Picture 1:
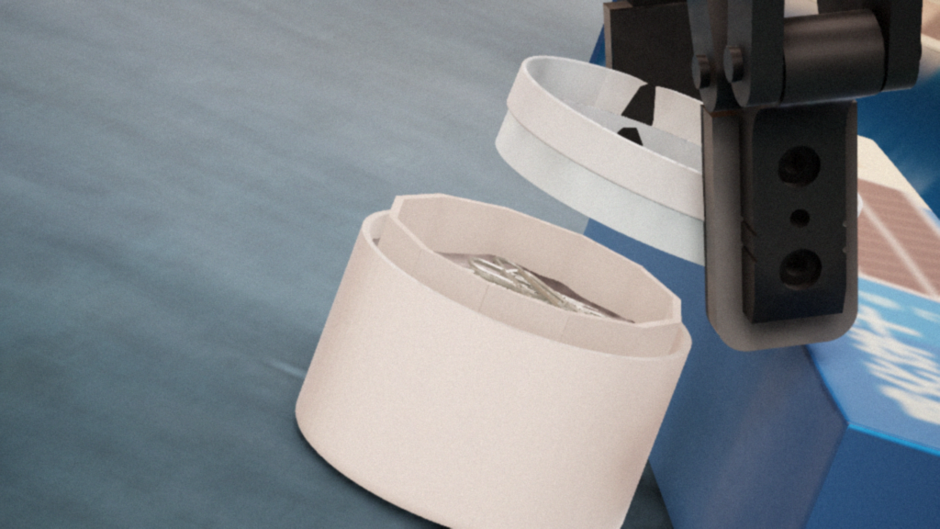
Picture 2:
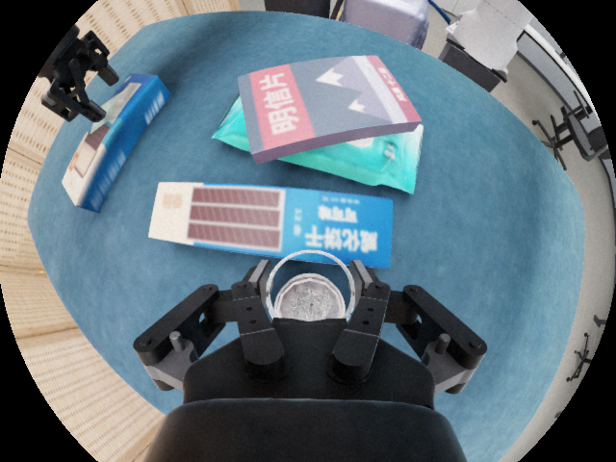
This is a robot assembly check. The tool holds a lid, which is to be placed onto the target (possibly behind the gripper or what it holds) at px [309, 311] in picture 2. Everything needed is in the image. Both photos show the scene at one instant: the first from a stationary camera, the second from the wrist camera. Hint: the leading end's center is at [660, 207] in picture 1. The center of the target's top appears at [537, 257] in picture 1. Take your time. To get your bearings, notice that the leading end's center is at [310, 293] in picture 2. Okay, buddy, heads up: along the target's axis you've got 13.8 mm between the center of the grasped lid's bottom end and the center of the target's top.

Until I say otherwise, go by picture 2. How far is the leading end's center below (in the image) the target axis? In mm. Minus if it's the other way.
-16.2
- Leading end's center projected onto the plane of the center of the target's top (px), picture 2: [310, 291]
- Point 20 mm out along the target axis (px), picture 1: [580, 143]
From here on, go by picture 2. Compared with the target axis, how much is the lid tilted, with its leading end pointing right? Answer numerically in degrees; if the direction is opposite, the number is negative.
0
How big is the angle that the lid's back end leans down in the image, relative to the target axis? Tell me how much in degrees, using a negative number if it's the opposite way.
-2
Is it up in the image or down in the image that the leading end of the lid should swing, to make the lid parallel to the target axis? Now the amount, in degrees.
Up, 2°
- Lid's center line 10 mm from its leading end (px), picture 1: [684, 151]
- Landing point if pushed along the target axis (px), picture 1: [630, 285]
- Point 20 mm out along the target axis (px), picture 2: [309, 317]
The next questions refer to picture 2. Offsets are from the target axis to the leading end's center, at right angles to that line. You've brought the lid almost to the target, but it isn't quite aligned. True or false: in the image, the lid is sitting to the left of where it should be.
False
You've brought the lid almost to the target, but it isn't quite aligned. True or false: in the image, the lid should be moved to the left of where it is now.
True
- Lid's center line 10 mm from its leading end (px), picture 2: [310, 294]
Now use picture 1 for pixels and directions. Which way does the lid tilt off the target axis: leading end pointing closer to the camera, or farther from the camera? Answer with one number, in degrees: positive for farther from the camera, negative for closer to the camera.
-1
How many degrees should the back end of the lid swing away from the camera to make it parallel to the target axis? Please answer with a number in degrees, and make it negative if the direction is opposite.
-1
